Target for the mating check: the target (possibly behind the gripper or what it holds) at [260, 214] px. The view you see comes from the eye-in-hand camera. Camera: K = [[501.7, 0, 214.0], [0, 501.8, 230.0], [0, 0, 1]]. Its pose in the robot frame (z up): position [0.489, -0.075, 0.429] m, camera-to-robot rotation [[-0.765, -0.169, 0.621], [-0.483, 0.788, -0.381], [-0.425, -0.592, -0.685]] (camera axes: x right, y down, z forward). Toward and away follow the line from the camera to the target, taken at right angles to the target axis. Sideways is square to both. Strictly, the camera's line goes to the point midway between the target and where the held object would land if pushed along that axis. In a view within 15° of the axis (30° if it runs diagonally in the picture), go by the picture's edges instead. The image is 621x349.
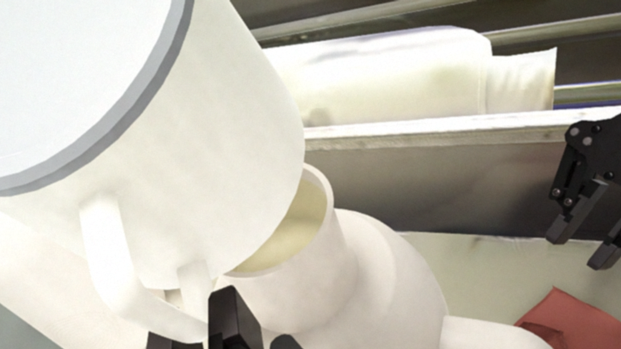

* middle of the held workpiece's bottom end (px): (180, 164)
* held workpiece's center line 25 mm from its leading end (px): (143, 130)
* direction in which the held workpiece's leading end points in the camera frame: [0.41, 0.31, 0.86]
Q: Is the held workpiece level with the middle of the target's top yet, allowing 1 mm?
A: no
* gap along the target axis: 43.9 mm
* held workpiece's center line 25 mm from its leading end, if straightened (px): (143, 112)
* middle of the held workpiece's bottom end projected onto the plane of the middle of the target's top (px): (229, 236)
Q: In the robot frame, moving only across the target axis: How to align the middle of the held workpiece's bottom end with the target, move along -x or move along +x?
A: -x
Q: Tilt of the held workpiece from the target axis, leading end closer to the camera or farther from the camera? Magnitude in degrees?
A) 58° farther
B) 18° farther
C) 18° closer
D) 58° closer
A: B
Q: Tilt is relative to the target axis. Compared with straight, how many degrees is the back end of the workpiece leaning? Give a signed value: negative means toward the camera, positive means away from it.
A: -18°
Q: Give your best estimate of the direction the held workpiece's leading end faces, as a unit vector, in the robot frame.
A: [0.17, -0.28, -0.95]
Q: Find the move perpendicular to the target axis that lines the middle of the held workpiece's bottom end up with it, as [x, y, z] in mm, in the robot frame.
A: [-8.2, -13.3, 0.0]
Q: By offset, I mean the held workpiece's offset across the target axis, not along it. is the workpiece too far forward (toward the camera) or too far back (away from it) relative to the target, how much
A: too far forward, 1.1 mm
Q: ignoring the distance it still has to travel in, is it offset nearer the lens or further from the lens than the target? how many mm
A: nearer the lens, 1.1 mm
